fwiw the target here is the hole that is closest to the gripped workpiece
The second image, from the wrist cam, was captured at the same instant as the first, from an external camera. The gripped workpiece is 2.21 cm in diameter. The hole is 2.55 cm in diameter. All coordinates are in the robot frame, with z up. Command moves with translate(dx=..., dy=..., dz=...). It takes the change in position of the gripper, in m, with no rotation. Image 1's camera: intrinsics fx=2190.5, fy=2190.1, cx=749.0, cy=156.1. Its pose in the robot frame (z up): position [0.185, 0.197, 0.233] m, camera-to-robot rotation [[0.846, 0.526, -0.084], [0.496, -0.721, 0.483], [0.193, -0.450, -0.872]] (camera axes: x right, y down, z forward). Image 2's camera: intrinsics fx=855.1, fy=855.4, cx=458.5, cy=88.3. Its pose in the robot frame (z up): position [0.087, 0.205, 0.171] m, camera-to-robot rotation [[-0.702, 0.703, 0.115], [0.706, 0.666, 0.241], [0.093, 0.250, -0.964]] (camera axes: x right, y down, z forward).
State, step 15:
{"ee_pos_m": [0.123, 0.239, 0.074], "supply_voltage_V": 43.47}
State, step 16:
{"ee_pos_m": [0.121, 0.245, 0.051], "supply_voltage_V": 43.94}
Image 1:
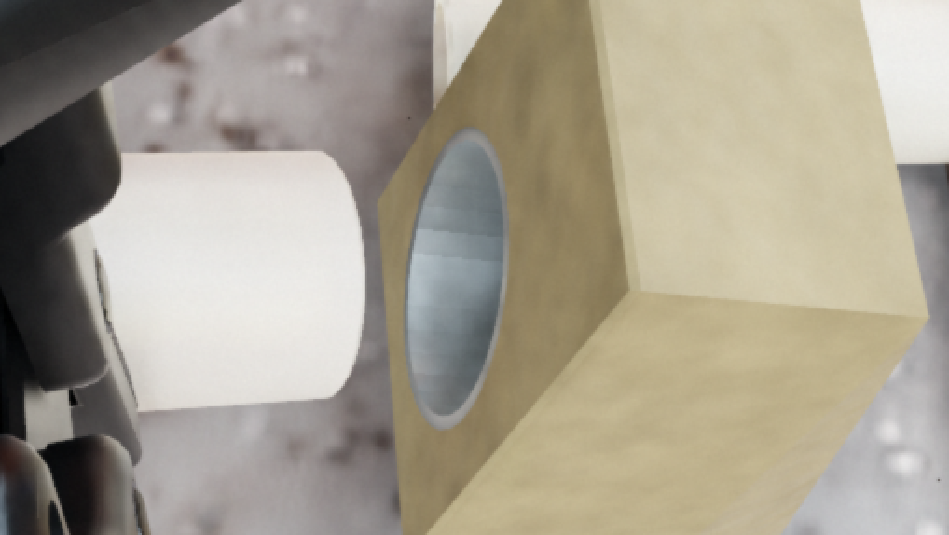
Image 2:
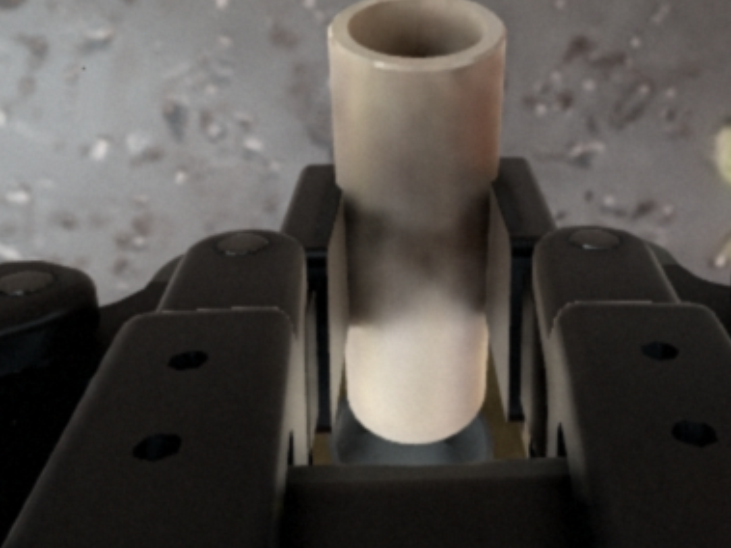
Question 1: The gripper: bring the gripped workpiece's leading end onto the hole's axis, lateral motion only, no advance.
translate(dx=-0.001, dy=0.001, dz=0.000)
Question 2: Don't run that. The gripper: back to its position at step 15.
translate(dx=0.002, dy=-0.006, dz=0.023)
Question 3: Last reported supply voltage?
43.94 V
